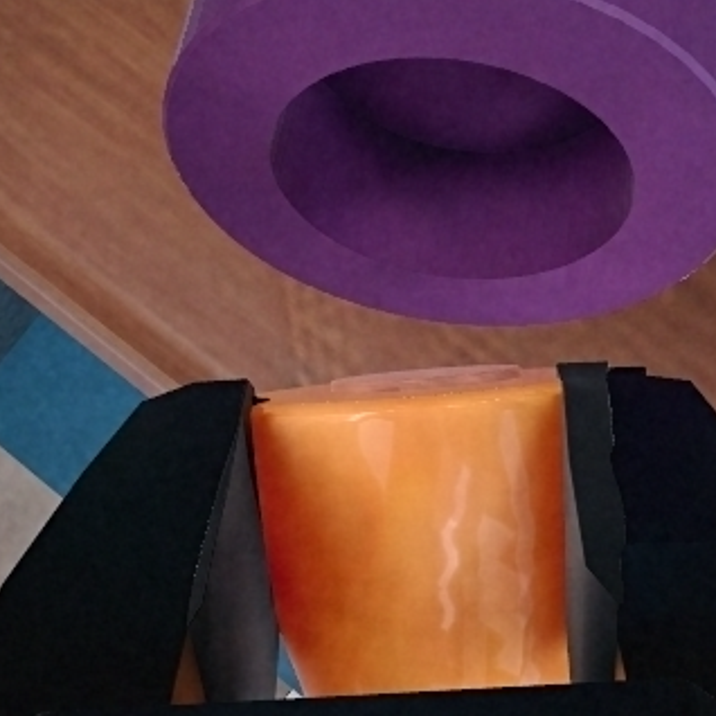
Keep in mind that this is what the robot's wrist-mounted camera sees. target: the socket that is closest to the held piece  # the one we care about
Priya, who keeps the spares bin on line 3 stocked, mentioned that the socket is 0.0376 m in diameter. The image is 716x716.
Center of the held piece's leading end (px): [416, 373]
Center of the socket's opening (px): [449, 181]
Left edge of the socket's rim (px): [269, 154]
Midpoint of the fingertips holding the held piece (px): [421, 459]
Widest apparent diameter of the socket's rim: 369 px
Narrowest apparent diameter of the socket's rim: 216 px
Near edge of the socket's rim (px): [468, 60]
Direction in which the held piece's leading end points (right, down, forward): [-0.08, -1.00, -0.01]
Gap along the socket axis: 22.3 mm
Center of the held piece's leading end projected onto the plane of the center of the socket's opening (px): [445, 182]
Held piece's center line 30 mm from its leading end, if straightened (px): [367, 689]
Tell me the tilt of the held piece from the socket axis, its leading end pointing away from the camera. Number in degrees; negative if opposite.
-30
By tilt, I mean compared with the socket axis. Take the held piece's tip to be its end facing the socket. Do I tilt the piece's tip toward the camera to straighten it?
No.
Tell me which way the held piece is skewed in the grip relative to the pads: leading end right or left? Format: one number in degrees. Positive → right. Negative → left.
-1
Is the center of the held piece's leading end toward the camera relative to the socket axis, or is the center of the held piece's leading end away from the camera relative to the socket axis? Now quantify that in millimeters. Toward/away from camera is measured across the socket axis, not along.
Away, 0.3 mm
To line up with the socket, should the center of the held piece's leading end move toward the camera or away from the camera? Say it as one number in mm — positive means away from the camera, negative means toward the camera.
-0.3
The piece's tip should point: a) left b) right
b
